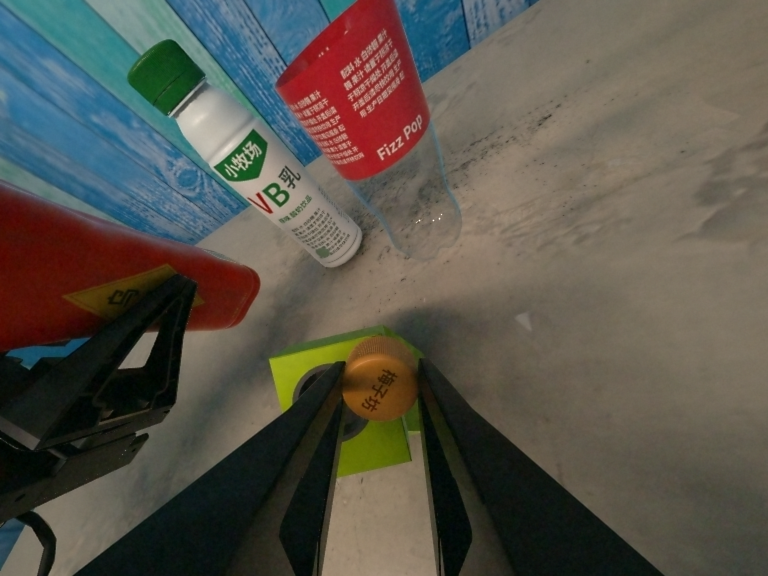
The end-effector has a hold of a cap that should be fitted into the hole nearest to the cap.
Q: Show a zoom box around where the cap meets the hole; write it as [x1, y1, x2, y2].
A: [220, 220, 490, 490]
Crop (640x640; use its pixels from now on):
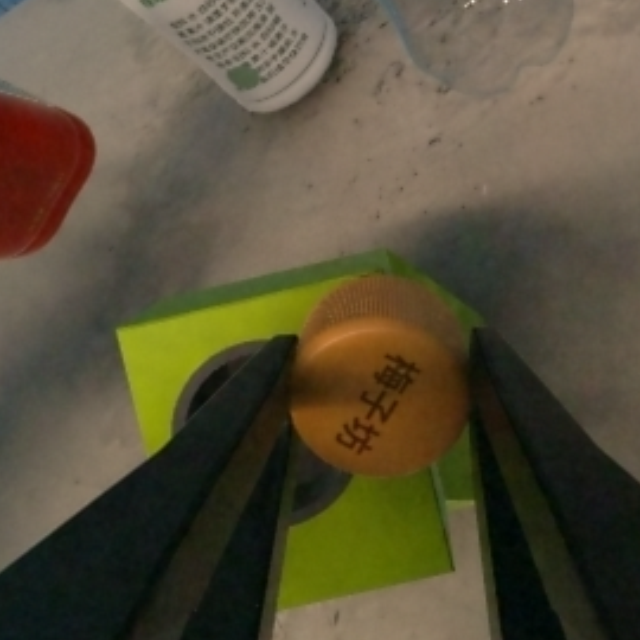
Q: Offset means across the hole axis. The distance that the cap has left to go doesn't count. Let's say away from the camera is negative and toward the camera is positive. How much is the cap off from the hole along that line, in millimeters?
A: +26 mm
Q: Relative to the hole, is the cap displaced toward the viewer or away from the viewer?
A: Toward the viewer
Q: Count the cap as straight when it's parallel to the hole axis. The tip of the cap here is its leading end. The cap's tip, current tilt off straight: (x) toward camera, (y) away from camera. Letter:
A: x
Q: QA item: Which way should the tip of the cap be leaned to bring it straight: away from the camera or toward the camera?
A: The tip should be leaned 13° away from the camera.
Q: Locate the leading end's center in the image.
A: (382, 349)
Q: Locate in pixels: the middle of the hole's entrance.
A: (266, 434)
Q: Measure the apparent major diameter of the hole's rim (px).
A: 166 px
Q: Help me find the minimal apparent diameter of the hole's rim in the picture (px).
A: 162 px
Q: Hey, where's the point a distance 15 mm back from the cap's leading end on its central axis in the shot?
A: (379, 404)
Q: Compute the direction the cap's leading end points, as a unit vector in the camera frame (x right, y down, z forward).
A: [0.02, -0.25, 0.97]
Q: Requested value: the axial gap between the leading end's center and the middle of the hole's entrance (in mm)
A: 8 mm
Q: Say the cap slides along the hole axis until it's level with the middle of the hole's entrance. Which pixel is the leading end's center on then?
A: (383, 335)
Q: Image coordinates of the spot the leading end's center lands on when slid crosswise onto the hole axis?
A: (257, 456)
